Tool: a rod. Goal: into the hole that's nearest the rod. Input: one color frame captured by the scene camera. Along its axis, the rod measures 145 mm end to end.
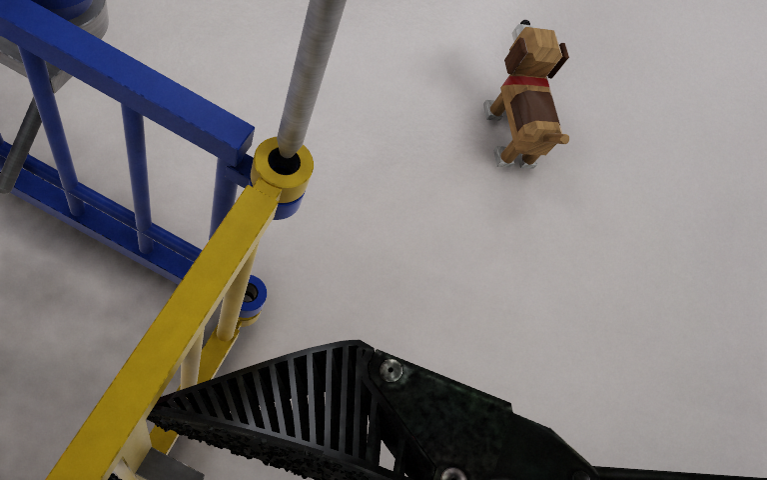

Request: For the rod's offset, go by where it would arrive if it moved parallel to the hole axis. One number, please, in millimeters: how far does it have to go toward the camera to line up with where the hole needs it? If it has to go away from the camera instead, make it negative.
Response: +1.6 mm
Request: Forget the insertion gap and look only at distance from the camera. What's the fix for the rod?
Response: Move it toward the camera.
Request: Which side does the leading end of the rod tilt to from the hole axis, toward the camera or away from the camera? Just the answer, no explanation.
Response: toward
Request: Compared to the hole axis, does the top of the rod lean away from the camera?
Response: yes
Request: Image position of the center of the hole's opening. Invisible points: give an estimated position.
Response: (284,160)
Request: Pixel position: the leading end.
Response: (286,152)
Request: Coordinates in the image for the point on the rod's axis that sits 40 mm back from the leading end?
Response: (321,25)
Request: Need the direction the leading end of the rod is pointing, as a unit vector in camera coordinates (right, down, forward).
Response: [-0.28, 0.44, 0.85]
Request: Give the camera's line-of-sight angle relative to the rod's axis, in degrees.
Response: 35.4°
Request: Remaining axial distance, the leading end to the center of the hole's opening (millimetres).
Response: 1.4 mm
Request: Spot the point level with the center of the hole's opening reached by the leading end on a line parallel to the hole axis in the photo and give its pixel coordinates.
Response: (285,155)
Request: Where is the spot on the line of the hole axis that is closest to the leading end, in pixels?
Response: (285,157)
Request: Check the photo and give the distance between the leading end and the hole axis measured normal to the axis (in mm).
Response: 1.6 mm
